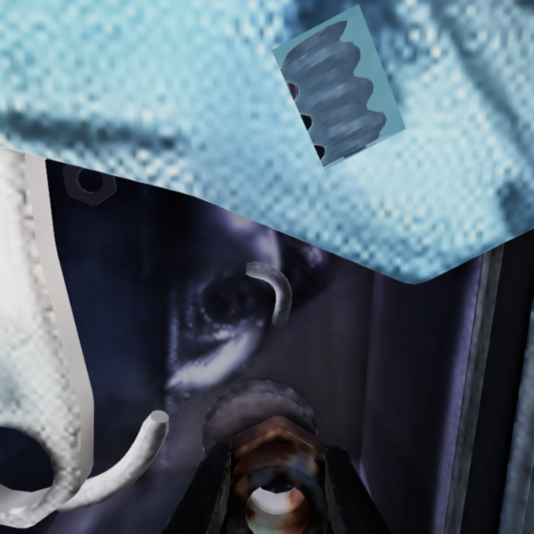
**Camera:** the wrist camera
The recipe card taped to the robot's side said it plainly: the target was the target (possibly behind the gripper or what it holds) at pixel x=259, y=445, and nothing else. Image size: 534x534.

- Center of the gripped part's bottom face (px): [277, 465]
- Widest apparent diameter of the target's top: 113 px
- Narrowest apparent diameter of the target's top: 98 px
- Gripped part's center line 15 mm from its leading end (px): [277, 509]
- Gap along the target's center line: 2.9 mm
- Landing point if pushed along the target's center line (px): [276, 457]
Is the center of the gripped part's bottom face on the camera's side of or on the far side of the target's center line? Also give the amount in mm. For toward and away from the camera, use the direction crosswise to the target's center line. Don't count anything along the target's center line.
Far side, 3.8 mm
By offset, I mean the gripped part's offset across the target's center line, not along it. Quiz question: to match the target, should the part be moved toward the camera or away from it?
Toward it
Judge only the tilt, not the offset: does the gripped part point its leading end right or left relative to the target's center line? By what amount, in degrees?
Right, 3°
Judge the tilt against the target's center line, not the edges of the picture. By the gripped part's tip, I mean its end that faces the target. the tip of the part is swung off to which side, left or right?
right
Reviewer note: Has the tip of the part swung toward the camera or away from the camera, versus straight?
The tip has swung 7° away from the camera.
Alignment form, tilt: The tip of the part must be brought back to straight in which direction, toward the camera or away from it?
The tip must be brought back 7° toward the camera.
